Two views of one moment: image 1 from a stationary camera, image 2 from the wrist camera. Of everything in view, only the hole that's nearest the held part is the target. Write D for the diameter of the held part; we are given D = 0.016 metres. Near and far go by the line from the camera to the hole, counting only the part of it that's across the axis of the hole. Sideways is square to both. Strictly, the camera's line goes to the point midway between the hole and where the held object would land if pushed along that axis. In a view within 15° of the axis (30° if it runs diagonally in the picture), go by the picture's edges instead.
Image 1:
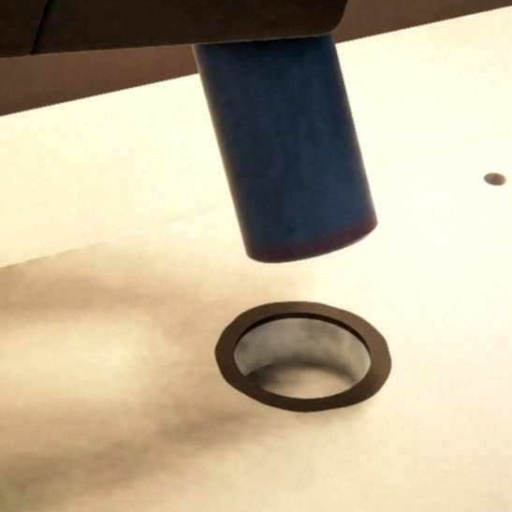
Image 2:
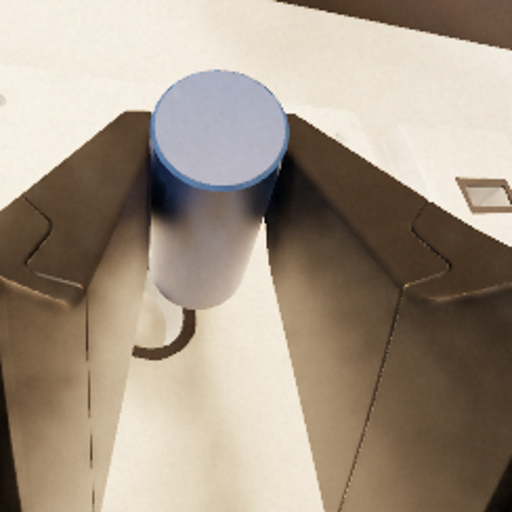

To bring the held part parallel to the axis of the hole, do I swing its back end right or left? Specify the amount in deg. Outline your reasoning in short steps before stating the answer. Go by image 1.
Leading end at (313, 241)
20 mm back along its center line: (272, 78)
If it were straight, that would be at (323, 95)
The difference has a component of 53.6 px left
At about 8.78 px/mm, that's 53.6 / 8.78 = 6.1 mm
Its back end leans asin(6.1 / 20) = 18° that way, so its leading end points right
Answer: right, 18°
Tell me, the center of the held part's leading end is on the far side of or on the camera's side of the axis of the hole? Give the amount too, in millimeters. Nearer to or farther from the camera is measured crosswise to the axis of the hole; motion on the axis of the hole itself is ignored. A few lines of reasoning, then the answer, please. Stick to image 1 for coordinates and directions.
Image 1: leading end at (313, 241), hole at (302, 354)
Image 2: leading end at (197, 265), hole at (143, 305)
Let g be the gap along the axis, d the offset away from image 1's camera, and s the offset to the right in image 1
s ≈ 0.2 mm
In image 1 it looks 13.4 mm out along the axis: 0.78 g + 0.62 d = 13.4
In image 2 it looks 1.3 mm across the axis (right is positive): -0.94 d - 0.35 s = 1.3
Solving: g = 18.3 mm, d = -1.5 mm
Answer: camera's side, 1.5 mm
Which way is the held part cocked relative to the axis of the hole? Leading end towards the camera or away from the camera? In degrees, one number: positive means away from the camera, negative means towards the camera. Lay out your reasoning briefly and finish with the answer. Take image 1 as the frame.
If it were straight, the held part would be seen about 55° from end-on
It's seen about 76° from end-on
Its back end leans 76 - 55 = 21° away from the camera, so its leading end points towards the camera
Answer: -21
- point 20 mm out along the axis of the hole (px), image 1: (312, 222)
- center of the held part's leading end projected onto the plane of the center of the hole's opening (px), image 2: (151, 308)
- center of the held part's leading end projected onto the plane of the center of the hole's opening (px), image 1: (304, 361)
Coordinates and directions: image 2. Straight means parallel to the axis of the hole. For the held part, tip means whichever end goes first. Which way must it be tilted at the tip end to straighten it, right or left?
left
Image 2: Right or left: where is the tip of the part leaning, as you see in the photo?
right
